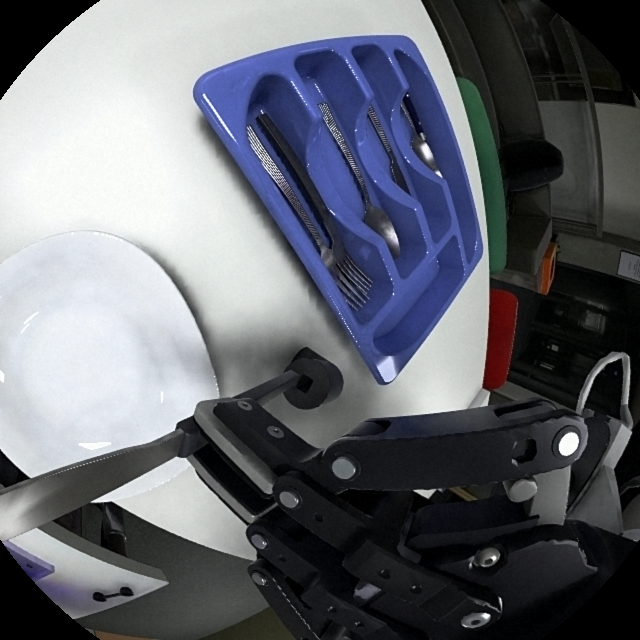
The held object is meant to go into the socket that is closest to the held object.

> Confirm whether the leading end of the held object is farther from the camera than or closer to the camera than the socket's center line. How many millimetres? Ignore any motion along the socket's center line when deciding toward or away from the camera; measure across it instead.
farther, 1.5 mm
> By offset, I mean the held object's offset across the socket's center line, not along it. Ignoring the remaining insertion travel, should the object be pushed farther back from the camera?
No.
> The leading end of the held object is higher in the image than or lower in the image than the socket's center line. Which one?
higher
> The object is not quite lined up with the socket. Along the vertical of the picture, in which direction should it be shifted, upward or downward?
Downward
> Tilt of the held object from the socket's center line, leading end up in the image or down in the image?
up
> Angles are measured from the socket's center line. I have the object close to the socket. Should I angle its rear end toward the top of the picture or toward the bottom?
Top
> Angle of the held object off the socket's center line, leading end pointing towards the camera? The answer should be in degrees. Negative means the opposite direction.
-3
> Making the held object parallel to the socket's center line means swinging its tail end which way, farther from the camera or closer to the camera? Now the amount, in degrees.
farther, 3 degrees
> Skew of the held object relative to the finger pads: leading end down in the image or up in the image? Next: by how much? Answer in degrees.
0 degrees
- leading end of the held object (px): (292, 377)
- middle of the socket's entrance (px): (304, 383)
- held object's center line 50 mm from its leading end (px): (261, 395)
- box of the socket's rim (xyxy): [295, 373, 314, 394]
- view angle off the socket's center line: 21 degrees
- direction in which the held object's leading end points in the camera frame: [0.23, 0.01, 0.97]
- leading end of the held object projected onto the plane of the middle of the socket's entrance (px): (302, 377)
